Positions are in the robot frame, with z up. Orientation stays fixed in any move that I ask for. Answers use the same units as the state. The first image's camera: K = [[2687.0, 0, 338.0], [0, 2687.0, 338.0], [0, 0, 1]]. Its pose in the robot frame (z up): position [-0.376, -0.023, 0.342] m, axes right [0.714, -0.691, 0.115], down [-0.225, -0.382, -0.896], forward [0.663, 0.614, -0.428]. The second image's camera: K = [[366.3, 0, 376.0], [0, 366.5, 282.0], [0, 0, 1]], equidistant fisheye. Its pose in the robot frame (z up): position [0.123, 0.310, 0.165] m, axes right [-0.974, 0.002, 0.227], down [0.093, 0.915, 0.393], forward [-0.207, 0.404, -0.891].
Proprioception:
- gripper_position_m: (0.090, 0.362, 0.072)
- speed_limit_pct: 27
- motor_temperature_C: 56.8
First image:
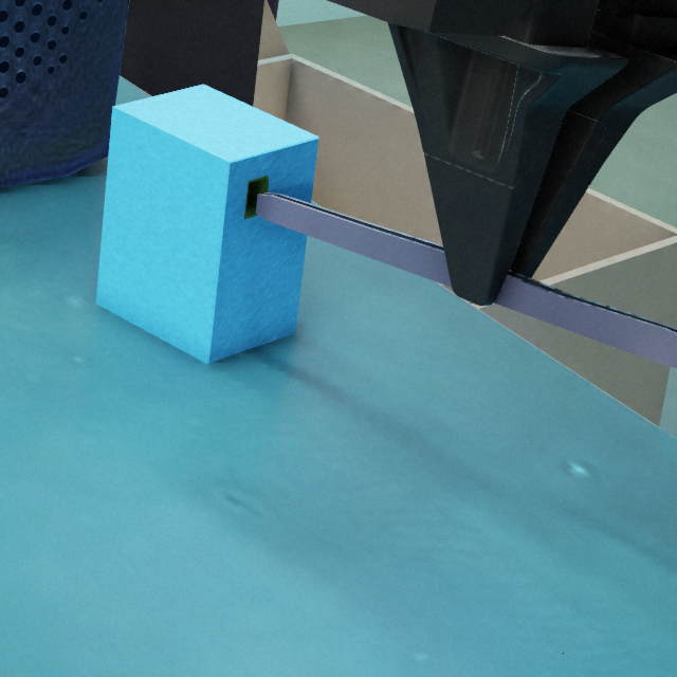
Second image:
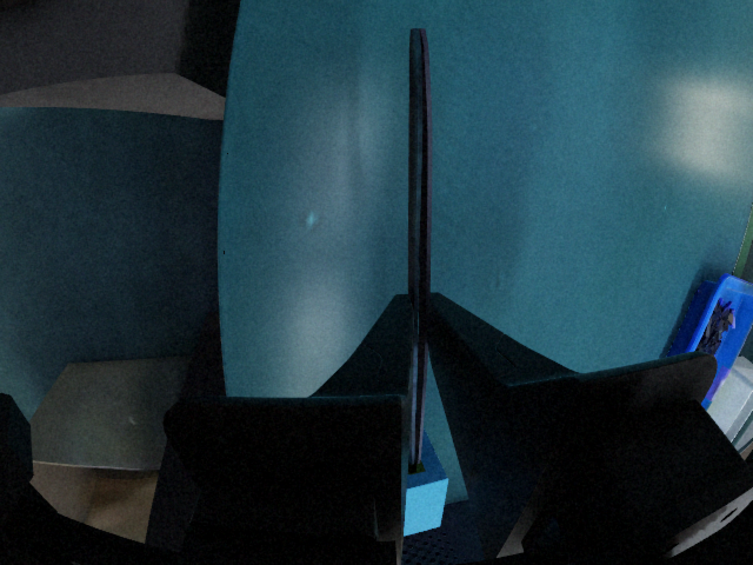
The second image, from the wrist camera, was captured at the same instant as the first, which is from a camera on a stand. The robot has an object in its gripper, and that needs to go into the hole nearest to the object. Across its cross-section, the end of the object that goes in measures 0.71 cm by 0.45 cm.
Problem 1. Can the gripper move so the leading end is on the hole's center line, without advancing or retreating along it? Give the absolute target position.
(0.091, 0.362, 0.073)
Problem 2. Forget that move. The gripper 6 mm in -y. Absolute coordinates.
(0.090, 0.356, 0.072)
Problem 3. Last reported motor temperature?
56.8 C
